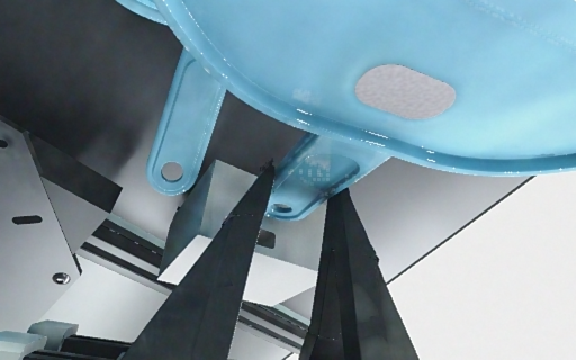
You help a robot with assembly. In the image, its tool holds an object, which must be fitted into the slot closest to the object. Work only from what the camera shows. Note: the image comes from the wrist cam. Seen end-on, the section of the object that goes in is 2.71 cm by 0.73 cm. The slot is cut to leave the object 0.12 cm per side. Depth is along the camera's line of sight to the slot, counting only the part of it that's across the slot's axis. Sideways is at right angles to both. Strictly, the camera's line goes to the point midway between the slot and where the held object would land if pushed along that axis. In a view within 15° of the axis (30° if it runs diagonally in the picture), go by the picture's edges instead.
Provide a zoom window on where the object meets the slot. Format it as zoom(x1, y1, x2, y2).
zoom(190, 70, 450, 330)
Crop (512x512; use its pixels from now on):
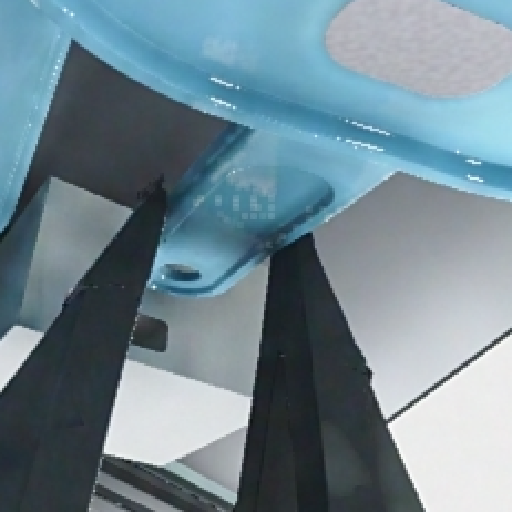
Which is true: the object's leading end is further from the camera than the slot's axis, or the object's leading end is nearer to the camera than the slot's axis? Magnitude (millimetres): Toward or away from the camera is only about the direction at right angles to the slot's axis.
Further, 18.4 mm
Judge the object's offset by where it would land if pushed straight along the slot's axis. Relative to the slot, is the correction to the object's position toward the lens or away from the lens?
Toward the lens
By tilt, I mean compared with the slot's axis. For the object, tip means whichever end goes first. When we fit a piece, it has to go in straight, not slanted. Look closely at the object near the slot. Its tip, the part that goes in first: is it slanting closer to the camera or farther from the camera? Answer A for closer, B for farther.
B
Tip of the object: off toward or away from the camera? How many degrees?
Away, 18°
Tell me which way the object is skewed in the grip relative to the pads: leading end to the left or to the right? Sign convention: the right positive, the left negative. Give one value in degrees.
-2
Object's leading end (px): (163, 282)
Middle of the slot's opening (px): (117, 322)
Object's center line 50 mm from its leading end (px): (240, 213)
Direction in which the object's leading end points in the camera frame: [-0.35, 0.37, 0.86]
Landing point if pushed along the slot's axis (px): (159, 286)
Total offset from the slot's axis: 18.4 mm
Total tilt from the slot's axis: 18 degrees
